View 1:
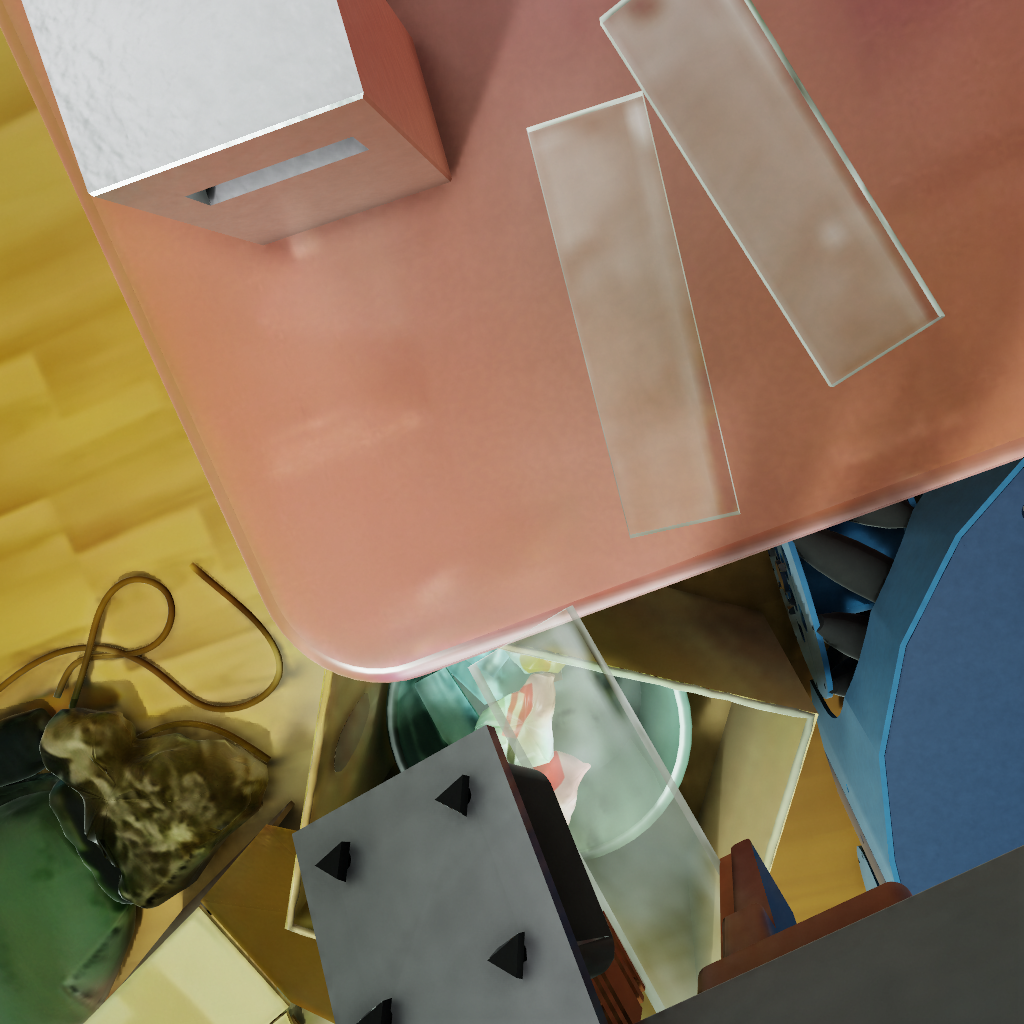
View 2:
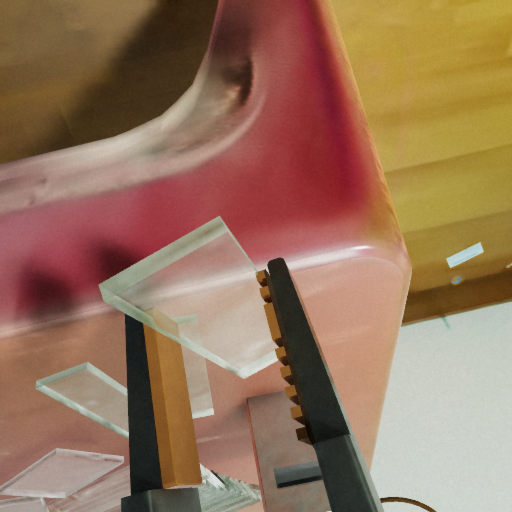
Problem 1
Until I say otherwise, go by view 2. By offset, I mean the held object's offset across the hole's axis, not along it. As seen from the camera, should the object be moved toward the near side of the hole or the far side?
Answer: near

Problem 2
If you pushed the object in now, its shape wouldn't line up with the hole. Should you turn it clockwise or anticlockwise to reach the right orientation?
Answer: Turn it clockwise.

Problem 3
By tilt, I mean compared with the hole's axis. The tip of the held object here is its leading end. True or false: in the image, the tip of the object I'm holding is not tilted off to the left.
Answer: True

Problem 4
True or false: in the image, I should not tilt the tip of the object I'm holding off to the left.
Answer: False

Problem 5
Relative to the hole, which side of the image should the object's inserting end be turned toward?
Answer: Left

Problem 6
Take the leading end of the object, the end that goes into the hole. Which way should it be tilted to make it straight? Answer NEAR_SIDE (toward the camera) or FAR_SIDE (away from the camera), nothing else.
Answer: NEAR_SIDE

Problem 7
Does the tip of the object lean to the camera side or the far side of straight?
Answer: It leans to the far side, by 19.9°.

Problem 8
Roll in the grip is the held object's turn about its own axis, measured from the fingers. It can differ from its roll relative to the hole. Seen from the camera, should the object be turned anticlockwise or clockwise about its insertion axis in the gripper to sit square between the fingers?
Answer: Clockwise

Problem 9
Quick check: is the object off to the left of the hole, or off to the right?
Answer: It's off to the left.

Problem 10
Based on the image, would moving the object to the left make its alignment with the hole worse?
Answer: Yes
